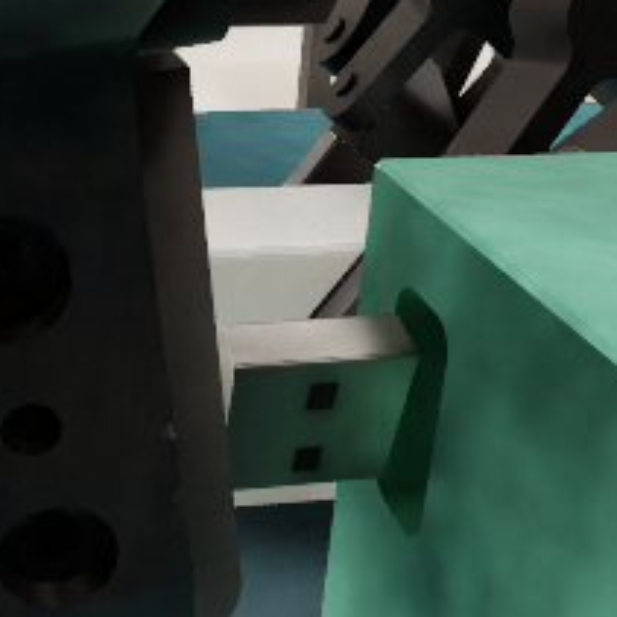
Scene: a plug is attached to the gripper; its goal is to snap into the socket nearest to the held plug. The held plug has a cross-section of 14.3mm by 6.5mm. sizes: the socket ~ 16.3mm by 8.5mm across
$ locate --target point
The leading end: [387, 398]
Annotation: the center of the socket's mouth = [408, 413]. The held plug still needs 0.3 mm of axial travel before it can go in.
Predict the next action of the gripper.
Roll the plug 15° counterclockwise, as seen from its rear end. Move the plug 1.1 mm down in the image and 2.6 mm towards the camera. Then slide it straight in.
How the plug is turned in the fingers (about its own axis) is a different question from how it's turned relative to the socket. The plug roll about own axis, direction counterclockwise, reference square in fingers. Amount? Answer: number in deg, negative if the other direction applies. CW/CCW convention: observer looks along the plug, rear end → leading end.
-16
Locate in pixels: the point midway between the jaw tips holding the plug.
[48, 493]
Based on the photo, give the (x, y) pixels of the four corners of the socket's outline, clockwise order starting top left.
[399, 275], [452, 329], [416, 552], [372, 481]
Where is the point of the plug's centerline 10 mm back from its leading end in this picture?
[246, 409]
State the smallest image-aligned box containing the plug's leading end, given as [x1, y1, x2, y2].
[360, 310, 419, 480]
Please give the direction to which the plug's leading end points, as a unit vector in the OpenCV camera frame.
[0.99, -0.07, 0.14]
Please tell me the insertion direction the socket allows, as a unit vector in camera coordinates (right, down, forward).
[0.99, -0.05, 0.13]
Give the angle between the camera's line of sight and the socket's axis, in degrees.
68°
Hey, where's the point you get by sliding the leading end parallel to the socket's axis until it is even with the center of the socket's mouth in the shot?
[391, 397]
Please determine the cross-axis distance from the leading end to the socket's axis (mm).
2.9 mm
